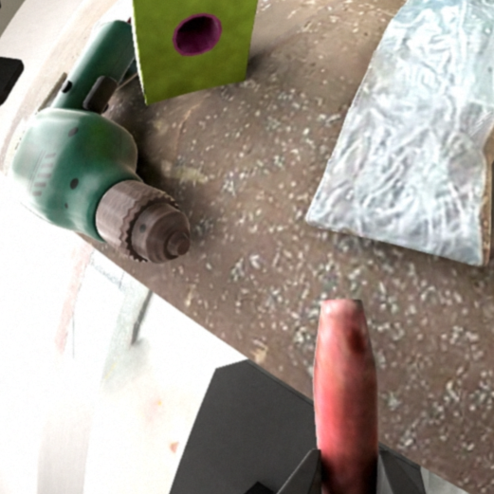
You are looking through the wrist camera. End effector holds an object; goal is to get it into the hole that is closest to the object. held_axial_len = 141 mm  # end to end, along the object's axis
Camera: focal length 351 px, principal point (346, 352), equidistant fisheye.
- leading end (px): (341, 301)
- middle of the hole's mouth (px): (197, 35)
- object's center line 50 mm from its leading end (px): (346, 458)
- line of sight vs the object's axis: 84°
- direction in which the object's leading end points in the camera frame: [-0.03, -1.00, -0.05]
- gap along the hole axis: 145.0 mm
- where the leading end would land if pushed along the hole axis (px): (209, 38)
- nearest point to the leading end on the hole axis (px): (326, 305)
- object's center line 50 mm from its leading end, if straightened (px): (409, 445)
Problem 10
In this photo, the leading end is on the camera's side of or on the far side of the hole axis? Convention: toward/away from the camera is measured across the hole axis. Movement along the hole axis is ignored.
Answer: far side
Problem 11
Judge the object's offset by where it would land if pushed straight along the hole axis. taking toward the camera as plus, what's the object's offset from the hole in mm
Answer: -5.0 mm
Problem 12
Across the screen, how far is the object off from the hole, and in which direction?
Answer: 4.5 mm to the right
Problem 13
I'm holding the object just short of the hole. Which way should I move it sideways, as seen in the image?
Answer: Left.
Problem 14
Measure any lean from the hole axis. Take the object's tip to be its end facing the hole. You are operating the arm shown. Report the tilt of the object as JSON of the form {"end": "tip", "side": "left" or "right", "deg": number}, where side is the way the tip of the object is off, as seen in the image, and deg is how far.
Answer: {"end": "tip", "side": "right", "deg": 24}
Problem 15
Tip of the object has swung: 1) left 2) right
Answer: 2
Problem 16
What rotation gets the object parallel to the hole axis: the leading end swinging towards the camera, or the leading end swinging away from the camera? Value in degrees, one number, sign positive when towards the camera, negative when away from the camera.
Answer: -3
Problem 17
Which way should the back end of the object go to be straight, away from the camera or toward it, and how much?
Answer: Toward the camera, 3 degrees.
